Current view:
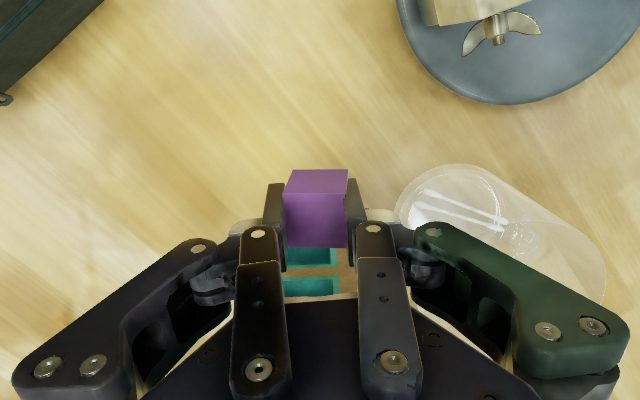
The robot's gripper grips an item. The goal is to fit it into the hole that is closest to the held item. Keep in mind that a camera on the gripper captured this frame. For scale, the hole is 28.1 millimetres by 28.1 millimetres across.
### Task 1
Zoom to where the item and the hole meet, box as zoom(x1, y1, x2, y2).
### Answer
zoom(210, 150, 430, 370)
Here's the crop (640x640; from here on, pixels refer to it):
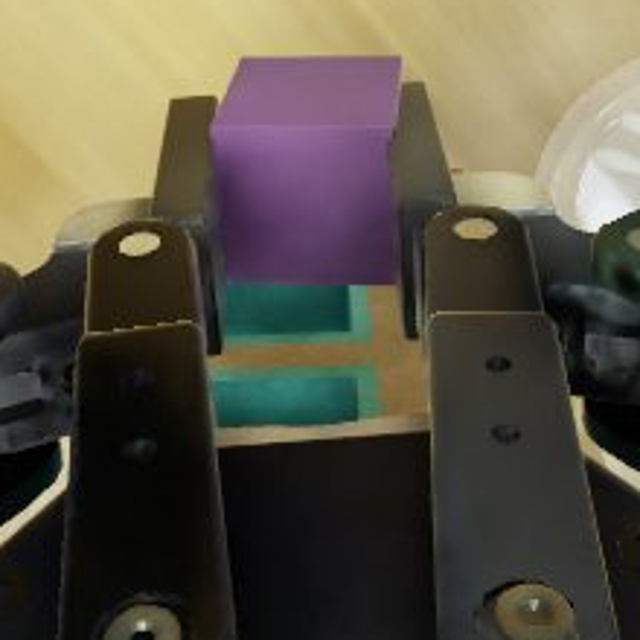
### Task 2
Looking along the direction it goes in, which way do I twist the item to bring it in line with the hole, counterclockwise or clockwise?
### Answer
Twist it 8° counterclockwise.
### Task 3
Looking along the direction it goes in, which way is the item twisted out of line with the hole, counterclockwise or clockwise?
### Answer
It's twisted 8° clockwise out of line.
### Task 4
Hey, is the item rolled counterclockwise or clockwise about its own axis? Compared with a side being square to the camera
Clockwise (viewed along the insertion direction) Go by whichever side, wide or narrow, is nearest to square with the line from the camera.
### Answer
Clockwise
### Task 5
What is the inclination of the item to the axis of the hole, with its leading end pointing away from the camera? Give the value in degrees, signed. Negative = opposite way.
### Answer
+4
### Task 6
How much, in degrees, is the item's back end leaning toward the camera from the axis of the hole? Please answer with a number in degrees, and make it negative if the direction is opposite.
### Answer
+4
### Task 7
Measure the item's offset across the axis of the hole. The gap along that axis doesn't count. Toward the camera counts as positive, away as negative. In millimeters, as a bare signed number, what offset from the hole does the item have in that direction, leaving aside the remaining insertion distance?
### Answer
-6.6
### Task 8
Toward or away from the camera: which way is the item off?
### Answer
Away from the camera
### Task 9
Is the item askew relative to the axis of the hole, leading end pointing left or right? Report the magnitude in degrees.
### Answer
1° right
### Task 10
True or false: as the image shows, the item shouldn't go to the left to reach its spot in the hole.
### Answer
False
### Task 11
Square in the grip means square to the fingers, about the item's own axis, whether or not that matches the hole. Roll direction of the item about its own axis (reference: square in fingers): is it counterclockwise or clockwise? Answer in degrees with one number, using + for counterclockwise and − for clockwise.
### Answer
-9
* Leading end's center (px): [319, 239]
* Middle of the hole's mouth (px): [273, 430]
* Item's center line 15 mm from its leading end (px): [314, 153]
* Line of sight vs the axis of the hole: 53°
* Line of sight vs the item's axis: 58°
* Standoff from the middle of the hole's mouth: 30.4 mm
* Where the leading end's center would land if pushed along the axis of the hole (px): [325, 402]
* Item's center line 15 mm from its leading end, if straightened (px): [316, 150]
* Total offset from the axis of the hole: 10.8 mm
